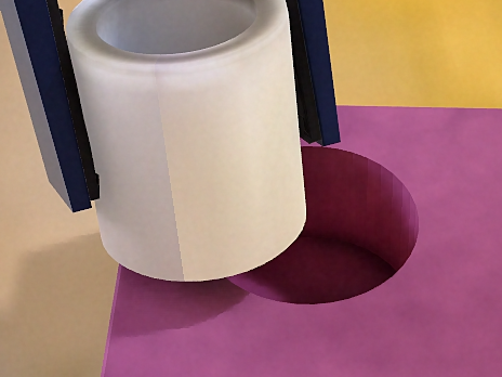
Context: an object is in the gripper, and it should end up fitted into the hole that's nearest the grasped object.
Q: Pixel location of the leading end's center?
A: [204, 224]
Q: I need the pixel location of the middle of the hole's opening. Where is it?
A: [309, 221]
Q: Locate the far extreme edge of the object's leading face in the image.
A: [205, 170]
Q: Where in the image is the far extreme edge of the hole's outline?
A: [303, 146]
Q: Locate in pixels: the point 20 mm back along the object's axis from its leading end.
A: [193, 139]
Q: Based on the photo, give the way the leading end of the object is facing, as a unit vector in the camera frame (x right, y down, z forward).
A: [0.07, 0.85, 0.52]
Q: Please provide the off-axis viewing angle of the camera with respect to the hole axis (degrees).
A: 44
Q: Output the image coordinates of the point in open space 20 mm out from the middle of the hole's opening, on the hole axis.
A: [308, 151]
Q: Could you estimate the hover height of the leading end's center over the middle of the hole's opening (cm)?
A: 0.48
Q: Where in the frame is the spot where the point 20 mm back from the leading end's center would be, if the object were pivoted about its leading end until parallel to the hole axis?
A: [198, 152]
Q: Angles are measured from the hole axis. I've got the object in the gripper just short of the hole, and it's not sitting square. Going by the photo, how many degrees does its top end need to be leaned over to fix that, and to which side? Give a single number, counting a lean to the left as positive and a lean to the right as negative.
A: -3°
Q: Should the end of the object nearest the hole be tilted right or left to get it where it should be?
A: left
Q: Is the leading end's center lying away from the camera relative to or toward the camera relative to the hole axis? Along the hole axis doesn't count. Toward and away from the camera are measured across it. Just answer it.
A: Toward
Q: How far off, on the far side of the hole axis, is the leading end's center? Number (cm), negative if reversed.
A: -0.40
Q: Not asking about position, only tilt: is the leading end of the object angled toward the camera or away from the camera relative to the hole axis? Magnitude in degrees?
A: 13° toward
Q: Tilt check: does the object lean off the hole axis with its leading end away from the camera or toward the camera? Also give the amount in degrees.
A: 13° toward
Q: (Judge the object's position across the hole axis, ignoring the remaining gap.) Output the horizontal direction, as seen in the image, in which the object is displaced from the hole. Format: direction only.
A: left
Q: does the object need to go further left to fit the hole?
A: no
